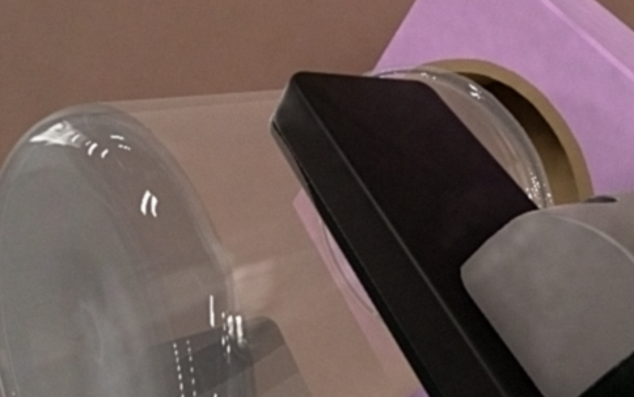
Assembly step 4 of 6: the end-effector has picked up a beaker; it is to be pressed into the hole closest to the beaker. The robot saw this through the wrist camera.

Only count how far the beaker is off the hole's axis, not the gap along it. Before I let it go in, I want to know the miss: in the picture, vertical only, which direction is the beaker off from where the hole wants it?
Up
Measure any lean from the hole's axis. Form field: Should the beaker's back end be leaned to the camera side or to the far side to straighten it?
The back end should be leaned 6° to the far side.
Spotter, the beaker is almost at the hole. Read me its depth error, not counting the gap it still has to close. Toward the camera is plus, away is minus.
+0.8 mm
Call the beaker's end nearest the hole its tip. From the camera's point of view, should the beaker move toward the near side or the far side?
Toward the far side.
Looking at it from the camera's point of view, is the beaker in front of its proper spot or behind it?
front
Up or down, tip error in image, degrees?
Up 7°
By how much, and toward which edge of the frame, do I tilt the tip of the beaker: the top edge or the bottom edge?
7° toward the bottom edge
